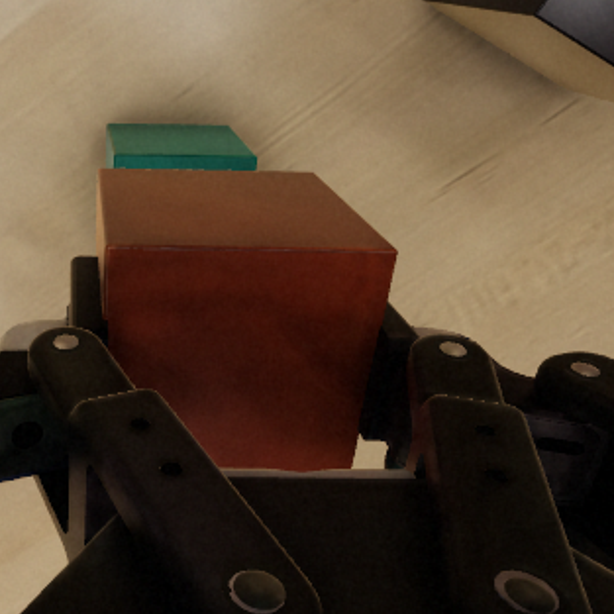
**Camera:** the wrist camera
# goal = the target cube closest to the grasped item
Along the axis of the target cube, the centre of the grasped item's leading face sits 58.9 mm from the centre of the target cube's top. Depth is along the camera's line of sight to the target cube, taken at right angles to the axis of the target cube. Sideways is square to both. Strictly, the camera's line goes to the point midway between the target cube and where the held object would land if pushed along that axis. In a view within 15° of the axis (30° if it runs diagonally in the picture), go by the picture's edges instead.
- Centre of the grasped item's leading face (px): [197, 270]
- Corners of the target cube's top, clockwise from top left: [114, 153], [259, 156], [243, 288], [109, 287]
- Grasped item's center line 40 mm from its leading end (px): [226, 350]
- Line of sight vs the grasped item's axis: 25°
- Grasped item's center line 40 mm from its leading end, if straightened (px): [228, 351]
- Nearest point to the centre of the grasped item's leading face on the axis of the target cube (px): [213, 304]
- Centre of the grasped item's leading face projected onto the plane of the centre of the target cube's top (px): [168, 196]

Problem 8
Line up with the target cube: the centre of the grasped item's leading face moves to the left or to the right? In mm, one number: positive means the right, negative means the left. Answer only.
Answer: 0.7

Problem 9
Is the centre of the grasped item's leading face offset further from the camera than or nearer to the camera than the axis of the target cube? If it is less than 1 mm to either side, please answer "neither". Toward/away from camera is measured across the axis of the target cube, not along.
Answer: Nearer

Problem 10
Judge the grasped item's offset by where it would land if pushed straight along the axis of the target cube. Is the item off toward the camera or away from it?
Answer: toward

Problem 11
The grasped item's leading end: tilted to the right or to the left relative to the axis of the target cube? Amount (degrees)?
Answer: 0°
